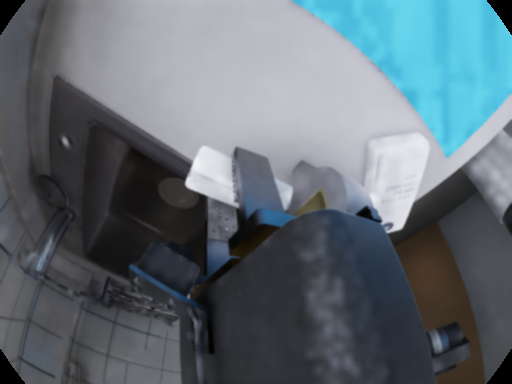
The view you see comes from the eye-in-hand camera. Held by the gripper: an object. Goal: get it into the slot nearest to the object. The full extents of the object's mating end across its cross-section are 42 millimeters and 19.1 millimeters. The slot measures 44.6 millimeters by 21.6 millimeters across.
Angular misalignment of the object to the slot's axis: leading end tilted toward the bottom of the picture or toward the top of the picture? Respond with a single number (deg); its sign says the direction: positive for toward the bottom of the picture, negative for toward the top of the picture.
1

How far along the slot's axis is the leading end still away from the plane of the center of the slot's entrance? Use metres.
0.0257 m

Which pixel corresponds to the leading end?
(278, 204)

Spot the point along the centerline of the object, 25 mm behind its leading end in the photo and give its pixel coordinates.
(249, 191)

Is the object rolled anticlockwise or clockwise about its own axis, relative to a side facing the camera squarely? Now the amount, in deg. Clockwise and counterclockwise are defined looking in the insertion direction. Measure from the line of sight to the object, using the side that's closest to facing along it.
22° anticlockwise

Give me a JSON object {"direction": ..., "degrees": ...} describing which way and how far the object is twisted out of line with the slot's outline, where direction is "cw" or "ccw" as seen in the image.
{"direction": "cw", "degrees": 26}

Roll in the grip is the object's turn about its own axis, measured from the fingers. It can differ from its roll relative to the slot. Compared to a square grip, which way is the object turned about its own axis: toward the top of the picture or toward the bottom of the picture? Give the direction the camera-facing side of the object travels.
down

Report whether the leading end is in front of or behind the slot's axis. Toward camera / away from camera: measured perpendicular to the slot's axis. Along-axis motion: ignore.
behind

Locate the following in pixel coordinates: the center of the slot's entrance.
(305, 215)

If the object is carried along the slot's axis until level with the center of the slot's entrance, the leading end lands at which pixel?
(304, 214)

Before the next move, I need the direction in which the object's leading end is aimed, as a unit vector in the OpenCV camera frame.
[0.87, 0.38, 0.32]
